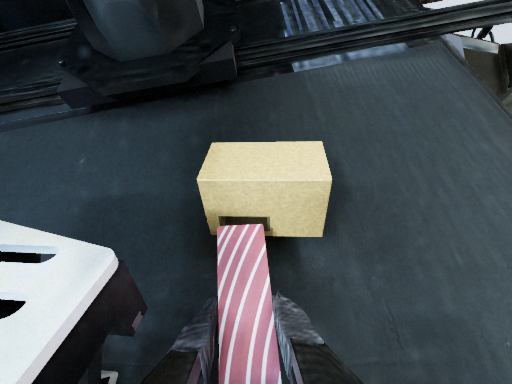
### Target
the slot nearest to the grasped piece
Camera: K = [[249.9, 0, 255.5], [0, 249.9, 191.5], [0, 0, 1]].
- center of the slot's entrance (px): (244, 223)
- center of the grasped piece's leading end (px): (240, 228)
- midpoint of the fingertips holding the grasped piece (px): (245, 301)
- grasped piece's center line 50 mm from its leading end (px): (246, 328)
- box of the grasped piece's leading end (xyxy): [217, 222, 263, 233]
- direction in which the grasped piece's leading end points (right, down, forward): [-0.09, -0.81, 0.57]
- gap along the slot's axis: 5.6 mm
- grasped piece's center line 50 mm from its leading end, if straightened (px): (225, 320)
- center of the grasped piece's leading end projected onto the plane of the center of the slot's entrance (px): (241, 220)
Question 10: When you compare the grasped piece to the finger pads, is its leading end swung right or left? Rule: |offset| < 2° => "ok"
left
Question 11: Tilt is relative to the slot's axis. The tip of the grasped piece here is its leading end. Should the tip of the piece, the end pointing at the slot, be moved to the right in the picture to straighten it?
Yes
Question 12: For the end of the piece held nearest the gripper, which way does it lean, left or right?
right
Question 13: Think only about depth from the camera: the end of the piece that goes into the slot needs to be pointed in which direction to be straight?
Away from the camera
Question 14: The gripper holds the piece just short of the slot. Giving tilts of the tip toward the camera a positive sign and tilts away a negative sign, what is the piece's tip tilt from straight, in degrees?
+14°
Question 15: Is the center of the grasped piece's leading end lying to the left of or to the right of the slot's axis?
left
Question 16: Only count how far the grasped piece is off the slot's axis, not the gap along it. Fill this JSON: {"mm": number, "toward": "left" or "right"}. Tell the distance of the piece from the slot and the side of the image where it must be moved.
{"mm": 2.0, "toward": "right"}
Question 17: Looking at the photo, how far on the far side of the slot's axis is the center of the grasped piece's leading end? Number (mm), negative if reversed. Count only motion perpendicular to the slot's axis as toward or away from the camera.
-2.0
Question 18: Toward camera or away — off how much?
2.0 mm toward the camera.
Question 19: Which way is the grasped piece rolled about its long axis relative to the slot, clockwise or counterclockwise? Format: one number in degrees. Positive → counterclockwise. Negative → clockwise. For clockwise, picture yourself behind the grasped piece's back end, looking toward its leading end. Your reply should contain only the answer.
-4
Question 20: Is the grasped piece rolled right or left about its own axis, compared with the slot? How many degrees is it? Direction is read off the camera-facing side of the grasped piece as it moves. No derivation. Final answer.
right, 4°
